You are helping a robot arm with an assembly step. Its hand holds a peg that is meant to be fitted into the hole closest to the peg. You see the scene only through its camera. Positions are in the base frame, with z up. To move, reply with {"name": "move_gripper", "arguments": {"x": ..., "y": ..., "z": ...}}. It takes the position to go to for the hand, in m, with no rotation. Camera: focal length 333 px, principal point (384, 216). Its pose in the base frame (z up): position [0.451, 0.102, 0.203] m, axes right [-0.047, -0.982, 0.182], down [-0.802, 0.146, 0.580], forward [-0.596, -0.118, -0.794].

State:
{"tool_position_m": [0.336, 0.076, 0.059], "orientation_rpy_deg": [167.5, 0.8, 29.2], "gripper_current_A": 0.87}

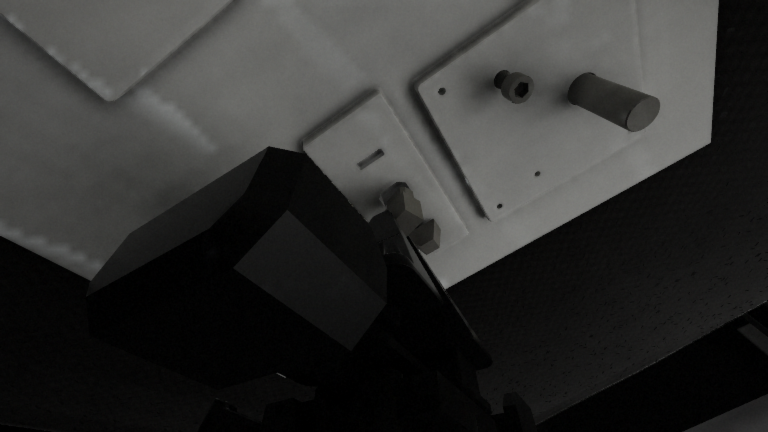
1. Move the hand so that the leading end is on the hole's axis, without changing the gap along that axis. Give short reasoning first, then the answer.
Now at [0.336, 0.076, 0.059]
Move by [0.000, 0.002, 0.000]
x: 0.336 + 0.000 = 0.336
y: 0.076 + 0.002 = 0.078
z: 0.059 + 0.000 = 0.059
=> {"name": "move_gripper", "arguments": {"x": 0.336, "y": 0.078, "z": 0.059}}
